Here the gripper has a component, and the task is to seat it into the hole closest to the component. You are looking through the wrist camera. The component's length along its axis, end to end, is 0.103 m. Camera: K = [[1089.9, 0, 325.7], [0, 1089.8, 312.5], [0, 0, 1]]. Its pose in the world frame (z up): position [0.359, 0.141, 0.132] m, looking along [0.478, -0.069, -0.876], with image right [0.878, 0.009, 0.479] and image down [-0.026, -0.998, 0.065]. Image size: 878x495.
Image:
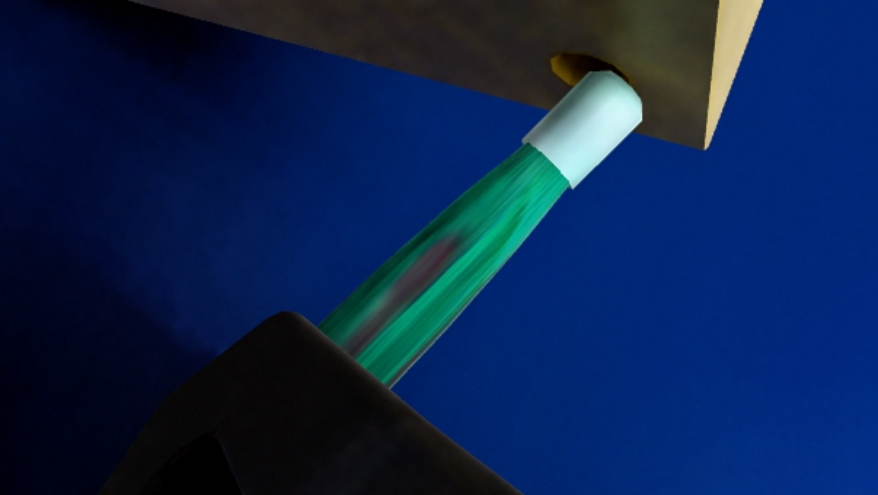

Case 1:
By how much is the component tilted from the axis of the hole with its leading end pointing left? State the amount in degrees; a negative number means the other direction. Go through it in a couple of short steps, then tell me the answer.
Leading end at (625, 86)
20 mm back along its center line: (438, 272)
If it were straight, that would be at (531, 326)
The difference has a component of 108.4 px left
At about 13.29 px/mm, that's 108.4 / 13.29 = 8.2 mm
Its rear end leans asin(8.2 / 20) = 24° that way, so its leading end points right
So: -24
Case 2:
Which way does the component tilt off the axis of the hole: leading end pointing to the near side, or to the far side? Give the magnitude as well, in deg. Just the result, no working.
10° to the near side
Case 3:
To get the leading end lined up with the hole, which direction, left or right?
left
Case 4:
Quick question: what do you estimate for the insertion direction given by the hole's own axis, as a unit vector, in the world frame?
[0.43, 0.90, 0.00]
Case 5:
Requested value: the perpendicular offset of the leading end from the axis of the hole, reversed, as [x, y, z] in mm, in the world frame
[0.3, -0.1, -5.2]
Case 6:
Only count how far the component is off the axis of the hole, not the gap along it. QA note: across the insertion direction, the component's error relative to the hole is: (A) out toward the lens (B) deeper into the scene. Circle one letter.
A
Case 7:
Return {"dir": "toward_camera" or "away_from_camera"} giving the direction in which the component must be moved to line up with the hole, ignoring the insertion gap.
{"dir": "away_from_camera"}
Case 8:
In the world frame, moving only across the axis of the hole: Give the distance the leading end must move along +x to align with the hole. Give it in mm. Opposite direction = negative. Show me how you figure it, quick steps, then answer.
Move right ≈ -2.9 mm, along [0.72, -0.34, 0.60]
Move to the far side ≈ 4.4 mm, along [0.55, -0.26, -0.80]
x: -2.9 × 0.72 + 4.4 × 0.55 = 0.3 mm
So: 0.3
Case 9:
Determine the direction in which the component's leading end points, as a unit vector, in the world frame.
[0.59, 0.72, 0.38]
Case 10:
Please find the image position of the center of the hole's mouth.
(589, 74)
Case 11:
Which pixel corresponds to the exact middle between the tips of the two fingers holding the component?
(281, 404)
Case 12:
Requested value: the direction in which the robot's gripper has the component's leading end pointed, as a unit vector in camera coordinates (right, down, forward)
[0.70, -0.70, -0.10]
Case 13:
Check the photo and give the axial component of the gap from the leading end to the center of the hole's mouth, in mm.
1.9
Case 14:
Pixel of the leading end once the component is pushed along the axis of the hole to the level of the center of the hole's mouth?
(634, 64)
